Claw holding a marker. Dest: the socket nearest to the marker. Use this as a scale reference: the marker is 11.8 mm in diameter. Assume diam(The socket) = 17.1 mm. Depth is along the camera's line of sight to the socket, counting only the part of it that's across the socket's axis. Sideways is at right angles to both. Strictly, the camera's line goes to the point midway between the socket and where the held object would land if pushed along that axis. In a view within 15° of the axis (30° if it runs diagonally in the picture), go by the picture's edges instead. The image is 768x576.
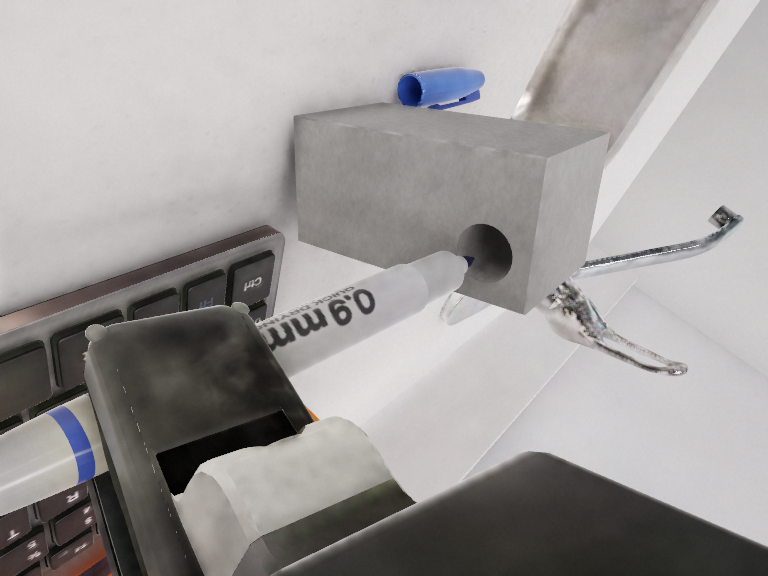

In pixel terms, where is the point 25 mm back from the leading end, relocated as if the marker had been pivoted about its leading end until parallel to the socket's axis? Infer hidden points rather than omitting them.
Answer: (420, 289)

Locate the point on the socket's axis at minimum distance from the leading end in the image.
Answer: (469, 262)

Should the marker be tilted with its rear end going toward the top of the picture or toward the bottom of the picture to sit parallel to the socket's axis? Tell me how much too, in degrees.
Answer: 3.3° down

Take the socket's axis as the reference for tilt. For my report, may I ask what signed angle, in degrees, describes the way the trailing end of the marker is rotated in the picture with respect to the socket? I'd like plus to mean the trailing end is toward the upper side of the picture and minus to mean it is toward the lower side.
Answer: +3.3°

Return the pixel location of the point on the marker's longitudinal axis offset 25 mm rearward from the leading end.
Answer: (419, 283)

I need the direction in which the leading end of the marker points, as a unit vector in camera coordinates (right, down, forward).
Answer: [0.62, -0.27, 0.74]

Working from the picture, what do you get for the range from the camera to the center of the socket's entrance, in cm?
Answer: 15.9 cm

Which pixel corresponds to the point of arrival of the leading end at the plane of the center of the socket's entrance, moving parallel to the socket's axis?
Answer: (488, 249)

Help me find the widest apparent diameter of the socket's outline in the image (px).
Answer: 62

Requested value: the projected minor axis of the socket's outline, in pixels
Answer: 53

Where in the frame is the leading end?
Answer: (473, 258)

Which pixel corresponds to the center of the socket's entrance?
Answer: (483, 253)

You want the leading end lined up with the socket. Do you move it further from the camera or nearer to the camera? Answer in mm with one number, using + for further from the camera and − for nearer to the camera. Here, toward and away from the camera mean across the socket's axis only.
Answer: 2

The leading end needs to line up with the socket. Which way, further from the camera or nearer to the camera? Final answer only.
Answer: further
